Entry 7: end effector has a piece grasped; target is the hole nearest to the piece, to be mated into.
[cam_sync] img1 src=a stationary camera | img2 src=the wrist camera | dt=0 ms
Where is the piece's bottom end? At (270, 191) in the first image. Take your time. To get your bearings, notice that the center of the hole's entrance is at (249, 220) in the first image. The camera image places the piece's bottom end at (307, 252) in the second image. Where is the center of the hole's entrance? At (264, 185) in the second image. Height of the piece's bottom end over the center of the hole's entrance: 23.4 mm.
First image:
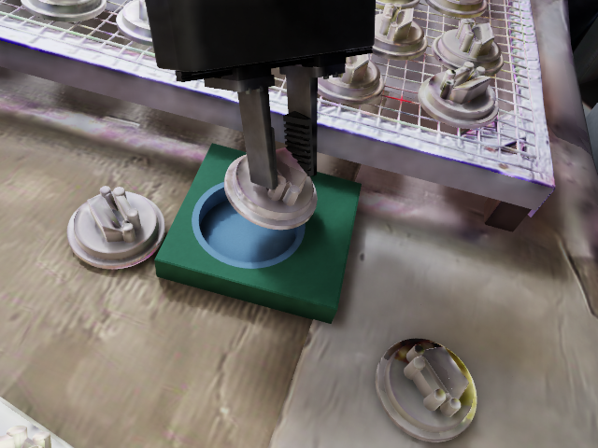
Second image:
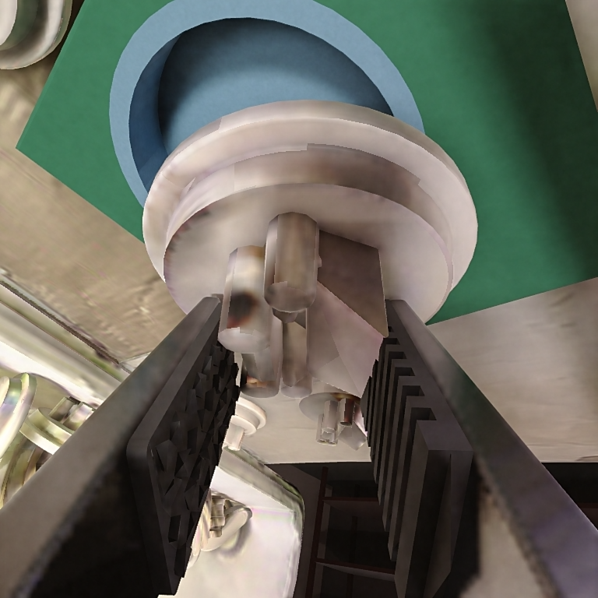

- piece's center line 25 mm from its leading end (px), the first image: (281, 168)
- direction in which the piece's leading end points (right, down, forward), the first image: [-0.32, 0.59, 0.74]
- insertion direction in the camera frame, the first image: [-0.16, 0.60, 0.78]
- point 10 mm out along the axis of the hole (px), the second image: (255, 208)
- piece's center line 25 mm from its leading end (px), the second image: (304, 355)
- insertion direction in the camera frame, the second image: [0.18, -0.76, 0.62]
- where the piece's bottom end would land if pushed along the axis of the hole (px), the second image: (322, 191)
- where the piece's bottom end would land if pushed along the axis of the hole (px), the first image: (267, 212)
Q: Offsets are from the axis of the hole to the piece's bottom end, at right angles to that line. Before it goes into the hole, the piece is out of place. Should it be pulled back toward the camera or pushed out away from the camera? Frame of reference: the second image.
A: Pushed out
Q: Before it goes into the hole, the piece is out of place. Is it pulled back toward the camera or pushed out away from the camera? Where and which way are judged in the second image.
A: Pulled back
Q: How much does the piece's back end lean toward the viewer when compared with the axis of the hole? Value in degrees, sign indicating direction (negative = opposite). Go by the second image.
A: -3
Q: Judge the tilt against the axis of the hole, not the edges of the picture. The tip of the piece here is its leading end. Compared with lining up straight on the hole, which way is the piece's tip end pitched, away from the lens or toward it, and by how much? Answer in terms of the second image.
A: Toward the lens, 3°
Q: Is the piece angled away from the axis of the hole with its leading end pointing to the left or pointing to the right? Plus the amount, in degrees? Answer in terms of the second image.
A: left, 9°
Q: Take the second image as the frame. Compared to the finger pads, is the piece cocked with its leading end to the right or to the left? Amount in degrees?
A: right, 1°
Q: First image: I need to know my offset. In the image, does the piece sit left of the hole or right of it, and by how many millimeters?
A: Right of it, 11.8 mm
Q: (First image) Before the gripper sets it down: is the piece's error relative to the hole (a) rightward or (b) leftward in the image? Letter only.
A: a
